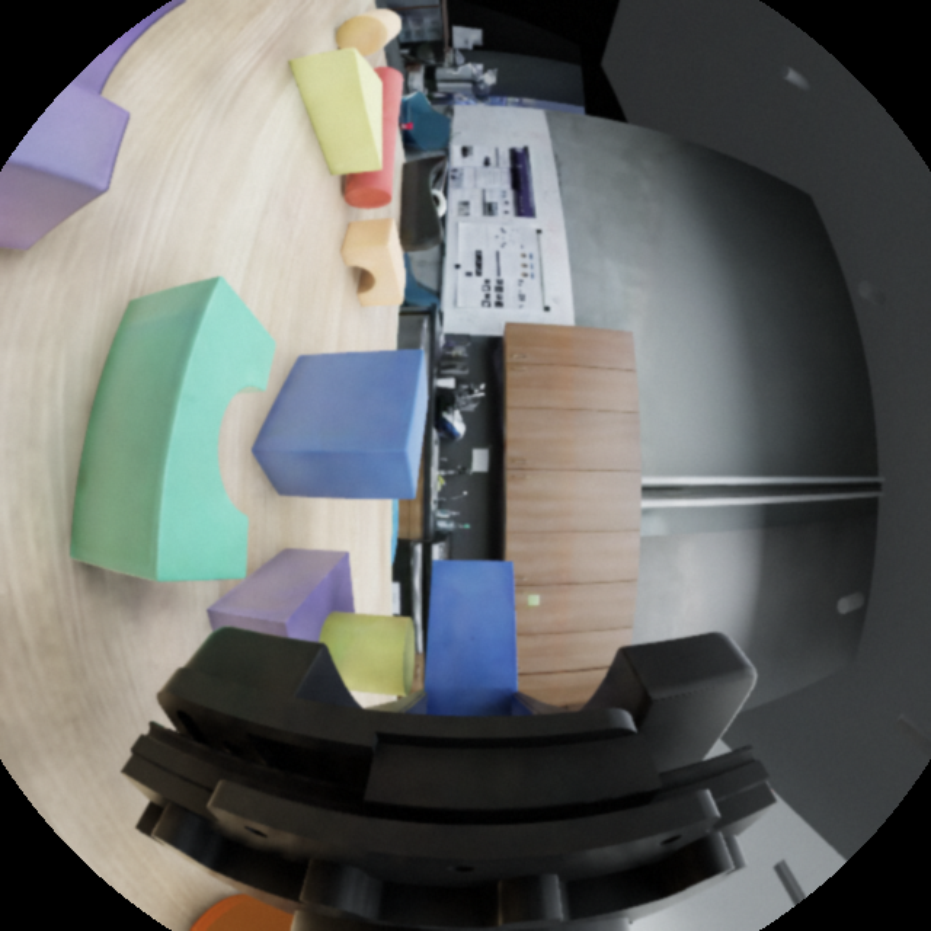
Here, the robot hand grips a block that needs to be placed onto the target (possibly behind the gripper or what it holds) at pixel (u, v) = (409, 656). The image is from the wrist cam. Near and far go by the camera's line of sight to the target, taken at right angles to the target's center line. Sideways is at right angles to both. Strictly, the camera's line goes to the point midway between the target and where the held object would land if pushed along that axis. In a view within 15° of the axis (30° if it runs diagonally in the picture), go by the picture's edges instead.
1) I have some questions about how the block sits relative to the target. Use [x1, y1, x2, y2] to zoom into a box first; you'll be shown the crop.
[330, 530, 580, 780]
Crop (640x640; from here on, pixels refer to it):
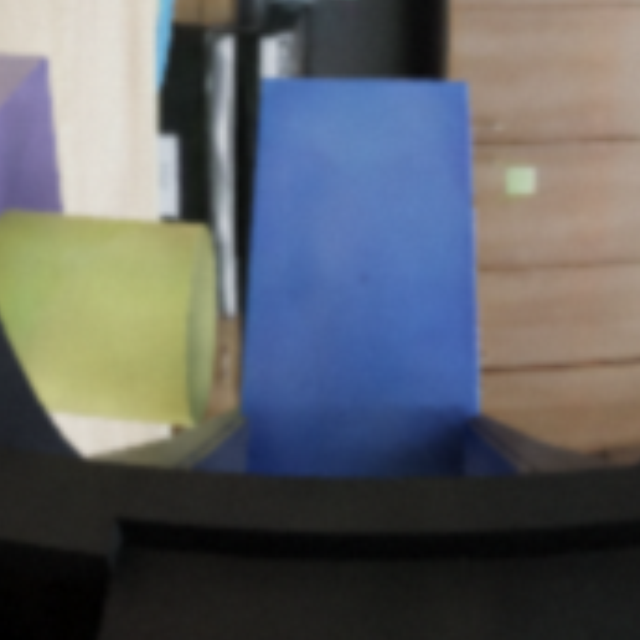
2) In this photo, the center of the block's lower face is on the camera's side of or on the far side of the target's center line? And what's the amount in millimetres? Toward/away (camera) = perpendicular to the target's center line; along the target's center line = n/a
Hard to tell from this view: somewhere between 2.0 mm to the far side and 22.0 mm to the far side. A closer look or another angle would help.
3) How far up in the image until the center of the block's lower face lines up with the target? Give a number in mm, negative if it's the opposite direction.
-0.3
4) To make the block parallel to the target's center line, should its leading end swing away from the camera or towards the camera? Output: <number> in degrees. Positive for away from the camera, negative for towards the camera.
-0.1
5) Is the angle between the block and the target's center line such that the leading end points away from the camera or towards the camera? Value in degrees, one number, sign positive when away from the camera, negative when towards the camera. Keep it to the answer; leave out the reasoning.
0.1
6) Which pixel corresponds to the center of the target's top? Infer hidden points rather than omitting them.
[203, 324]
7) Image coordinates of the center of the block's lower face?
[265, 326]
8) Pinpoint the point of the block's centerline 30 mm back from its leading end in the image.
[420, 329]
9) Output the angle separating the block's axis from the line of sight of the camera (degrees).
85.0°
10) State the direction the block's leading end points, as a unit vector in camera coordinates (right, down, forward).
[-1.00, -0.01, 0.02]
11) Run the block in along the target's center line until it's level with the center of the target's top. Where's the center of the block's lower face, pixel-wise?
[213, 324]
